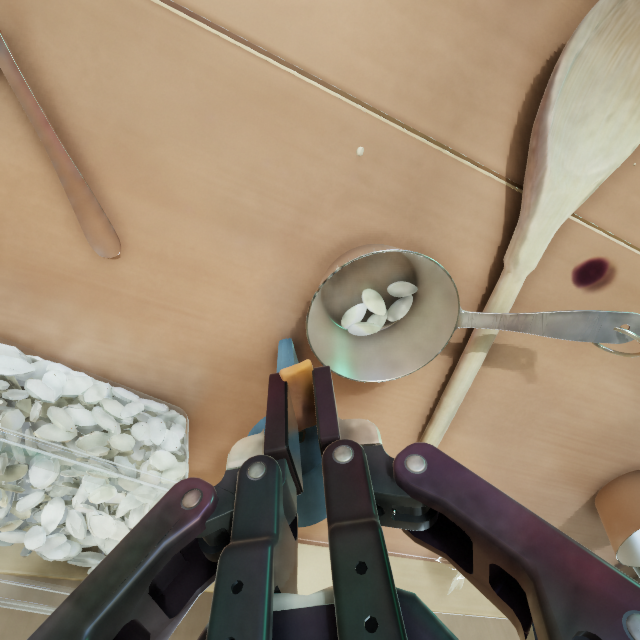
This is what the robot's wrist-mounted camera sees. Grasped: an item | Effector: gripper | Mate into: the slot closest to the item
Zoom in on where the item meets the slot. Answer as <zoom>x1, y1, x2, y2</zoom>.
<zoom>240, 350, 360, 470</zoom>
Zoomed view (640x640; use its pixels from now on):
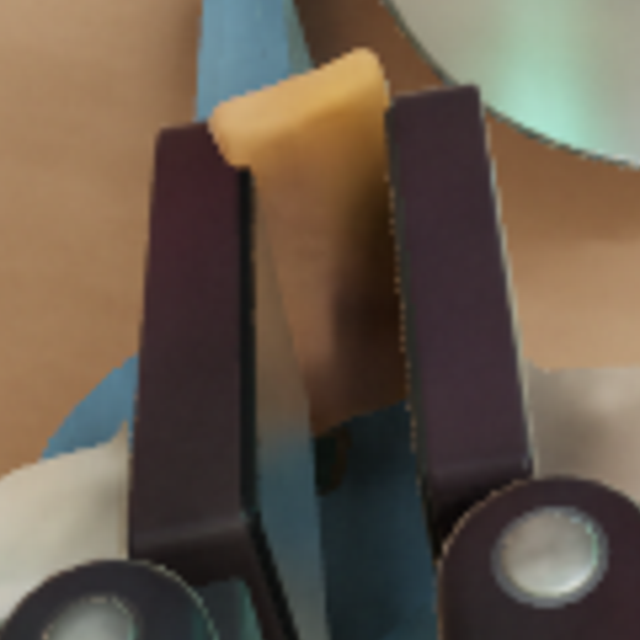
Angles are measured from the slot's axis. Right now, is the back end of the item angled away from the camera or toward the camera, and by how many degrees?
Away from the camera, 3 degrees
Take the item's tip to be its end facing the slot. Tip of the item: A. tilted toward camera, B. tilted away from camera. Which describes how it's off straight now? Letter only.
A
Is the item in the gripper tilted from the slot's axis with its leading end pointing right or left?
left
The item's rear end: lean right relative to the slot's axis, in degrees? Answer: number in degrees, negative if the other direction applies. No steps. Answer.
5
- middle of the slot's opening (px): (253, 480)
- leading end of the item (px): (363, 408)
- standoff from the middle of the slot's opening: 4.4 mm
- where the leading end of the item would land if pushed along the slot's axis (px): (375, 447)
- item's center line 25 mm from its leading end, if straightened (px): (285, 160)
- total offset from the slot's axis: 9.6 mm
